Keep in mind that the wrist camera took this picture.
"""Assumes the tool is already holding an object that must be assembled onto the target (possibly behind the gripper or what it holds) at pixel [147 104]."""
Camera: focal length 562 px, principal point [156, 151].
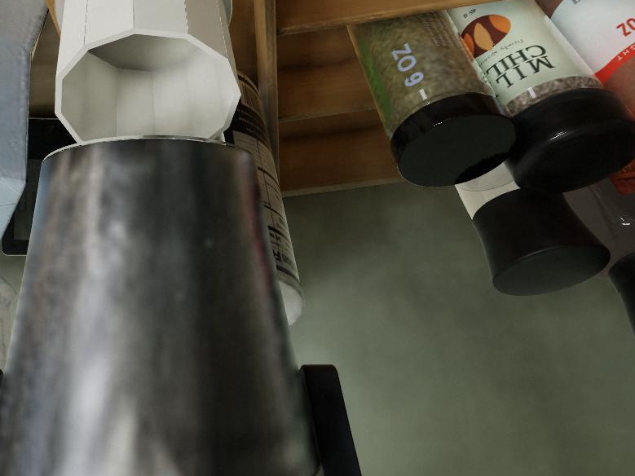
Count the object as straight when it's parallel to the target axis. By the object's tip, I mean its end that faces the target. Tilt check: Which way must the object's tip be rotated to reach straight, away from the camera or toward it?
The tip must be rotated 25° away from the camera.

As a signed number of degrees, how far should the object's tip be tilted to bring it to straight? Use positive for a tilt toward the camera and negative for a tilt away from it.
-25°

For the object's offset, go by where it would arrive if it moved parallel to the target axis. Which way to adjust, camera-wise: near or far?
Near.
